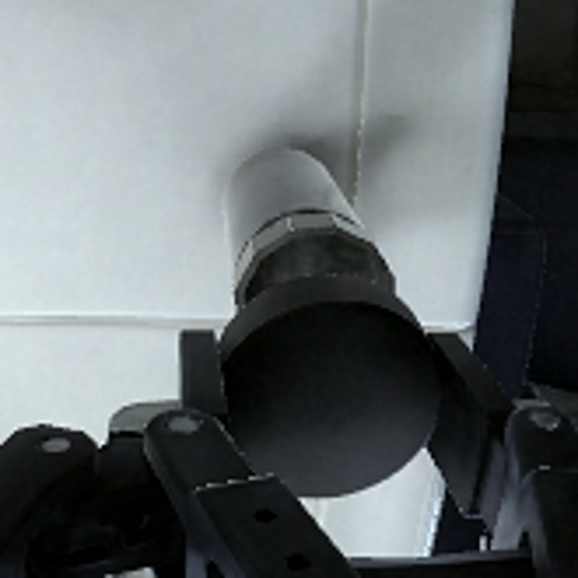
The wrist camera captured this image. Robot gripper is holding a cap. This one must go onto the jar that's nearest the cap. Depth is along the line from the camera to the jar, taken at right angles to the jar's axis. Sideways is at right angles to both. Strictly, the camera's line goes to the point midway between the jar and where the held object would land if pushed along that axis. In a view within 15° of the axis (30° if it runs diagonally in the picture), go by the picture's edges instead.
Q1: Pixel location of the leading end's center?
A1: x=320, y=374
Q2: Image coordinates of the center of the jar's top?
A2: x=316, y=304
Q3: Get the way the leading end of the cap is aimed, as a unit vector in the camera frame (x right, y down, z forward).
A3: [0.00, -0.46, 0.89]
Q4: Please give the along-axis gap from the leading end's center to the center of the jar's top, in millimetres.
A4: 33.1 mm
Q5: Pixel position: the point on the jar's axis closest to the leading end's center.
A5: x=339, y=368
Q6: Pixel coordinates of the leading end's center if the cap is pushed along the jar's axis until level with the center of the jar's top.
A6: x=300, y=309
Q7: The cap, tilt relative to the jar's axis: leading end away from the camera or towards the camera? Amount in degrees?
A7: Towards, 4°
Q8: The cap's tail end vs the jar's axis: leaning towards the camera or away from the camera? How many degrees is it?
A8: Away, 4°
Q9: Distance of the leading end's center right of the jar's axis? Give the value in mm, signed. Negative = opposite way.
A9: -4.1
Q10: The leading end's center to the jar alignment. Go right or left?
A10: Right
